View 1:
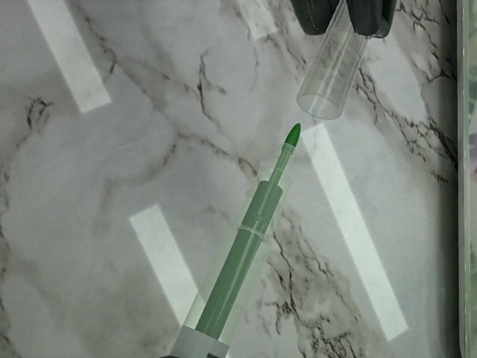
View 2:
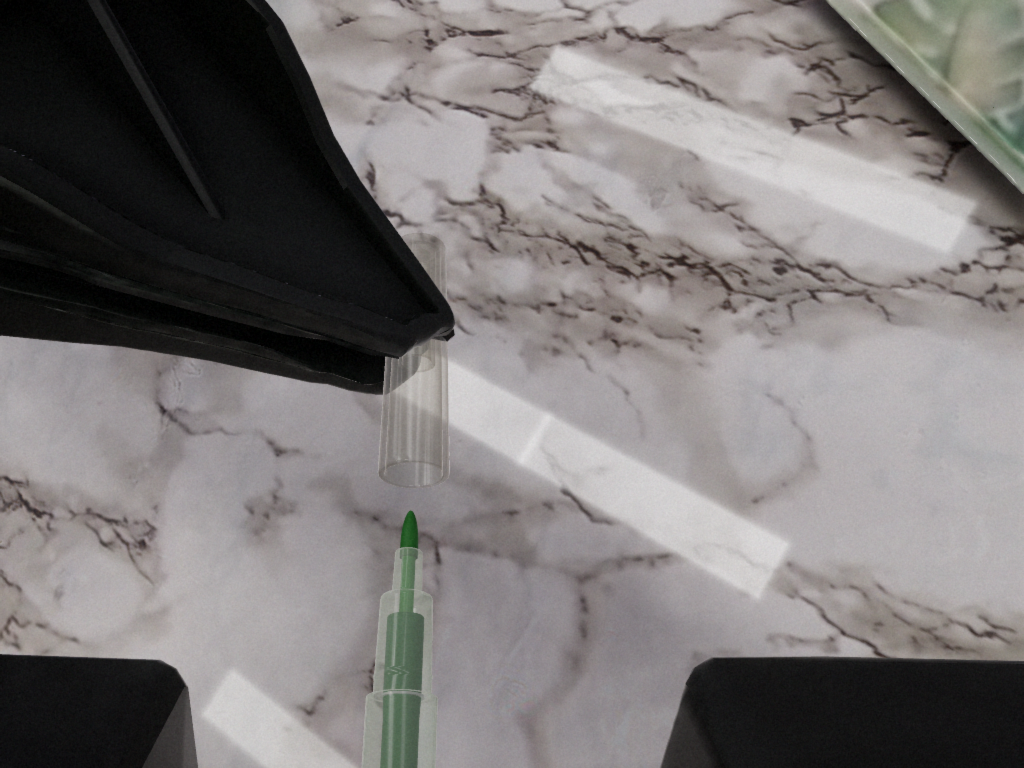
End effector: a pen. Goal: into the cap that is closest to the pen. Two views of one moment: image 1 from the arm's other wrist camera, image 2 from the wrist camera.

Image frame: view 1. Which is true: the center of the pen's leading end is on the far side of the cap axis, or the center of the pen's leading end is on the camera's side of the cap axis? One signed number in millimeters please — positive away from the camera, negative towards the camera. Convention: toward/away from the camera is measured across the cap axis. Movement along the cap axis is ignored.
+2.0
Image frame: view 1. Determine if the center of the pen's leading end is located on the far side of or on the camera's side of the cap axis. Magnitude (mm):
2.0 mm to the far side
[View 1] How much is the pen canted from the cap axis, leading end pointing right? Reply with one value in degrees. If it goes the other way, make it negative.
+1
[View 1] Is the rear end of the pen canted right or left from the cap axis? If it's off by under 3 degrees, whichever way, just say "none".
none
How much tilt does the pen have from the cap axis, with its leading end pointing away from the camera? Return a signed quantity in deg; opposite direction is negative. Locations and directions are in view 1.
+1
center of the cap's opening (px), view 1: x=318, y=106
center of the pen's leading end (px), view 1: x=299, y=123
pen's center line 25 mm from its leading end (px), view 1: x=254, y=225
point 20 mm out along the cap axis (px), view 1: x=285, y=187
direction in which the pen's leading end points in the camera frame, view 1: [0.40, -0.86, 0.32]
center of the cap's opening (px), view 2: x=413, y=474
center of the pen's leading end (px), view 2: x=410, y=510
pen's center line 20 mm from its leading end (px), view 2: x=404, y=645
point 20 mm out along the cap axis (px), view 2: x=410, y=608
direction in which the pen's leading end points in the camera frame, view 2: [0.00, -0.88, 0.48]
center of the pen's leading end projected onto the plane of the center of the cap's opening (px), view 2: x=411, y=483
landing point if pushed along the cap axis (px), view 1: x=306, y=106
